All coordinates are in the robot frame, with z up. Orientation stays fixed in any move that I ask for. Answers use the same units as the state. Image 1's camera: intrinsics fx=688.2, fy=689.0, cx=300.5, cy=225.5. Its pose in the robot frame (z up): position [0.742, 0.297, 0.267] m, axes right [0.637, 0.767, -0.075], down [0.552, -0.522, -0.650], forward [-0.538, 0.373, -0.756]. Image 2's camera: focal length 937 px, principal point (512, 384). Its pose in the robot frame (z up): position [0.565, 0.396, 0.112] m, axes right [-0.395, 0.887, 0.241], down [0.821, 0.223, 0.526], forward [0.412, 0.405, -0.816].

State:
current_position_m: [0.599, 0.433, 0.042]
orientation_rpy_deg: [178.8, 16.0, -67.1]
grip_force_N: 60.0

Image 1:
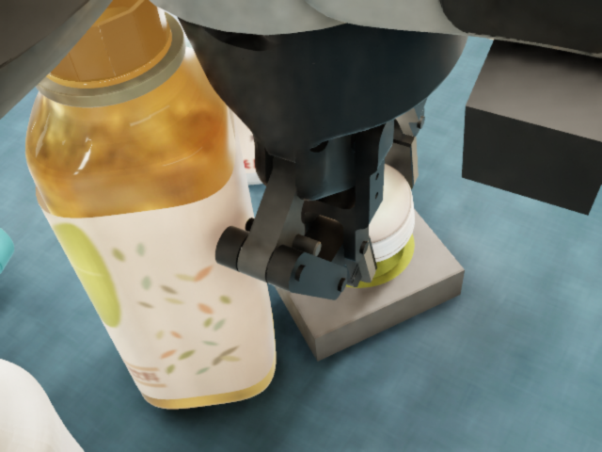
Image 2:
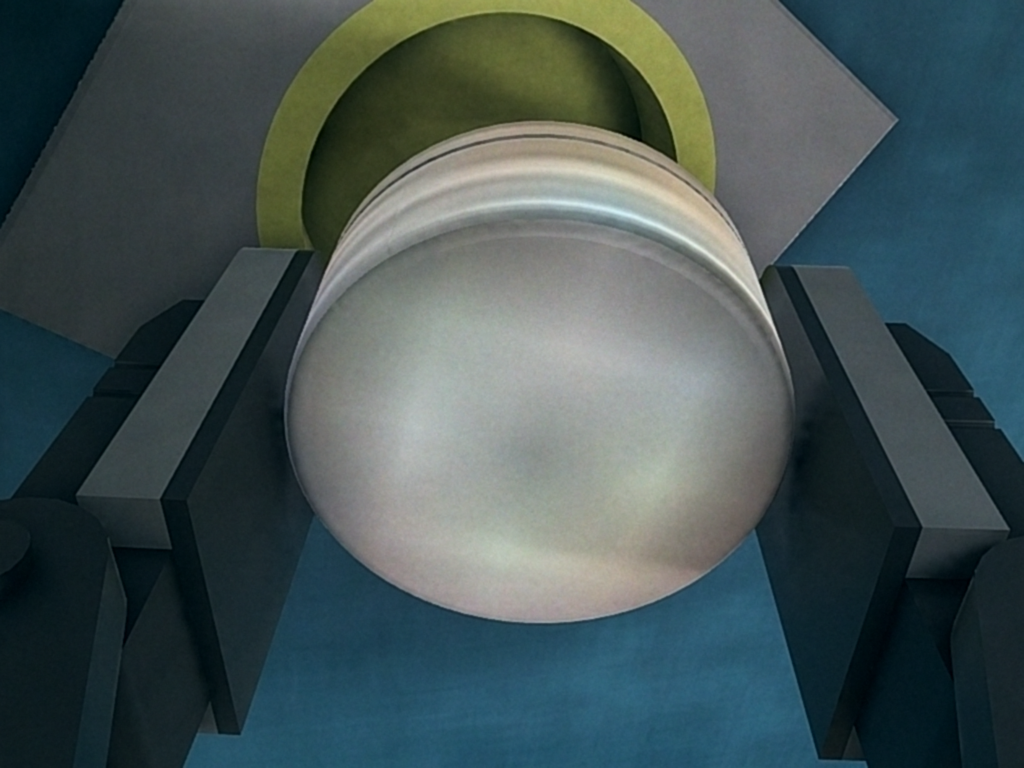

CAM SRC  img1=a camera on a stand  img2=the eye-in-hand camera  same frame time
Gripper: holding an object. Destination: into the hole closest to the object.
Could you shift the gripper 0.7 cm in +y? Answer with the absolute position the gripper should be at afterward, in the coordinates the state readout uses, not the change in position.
[0.599, 0.440, 0.042]
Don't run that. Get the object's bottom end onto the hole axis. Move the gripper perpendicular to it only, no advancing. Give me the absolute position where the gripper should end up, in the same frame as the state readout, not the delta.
[0.595, 0.431, 0.042]
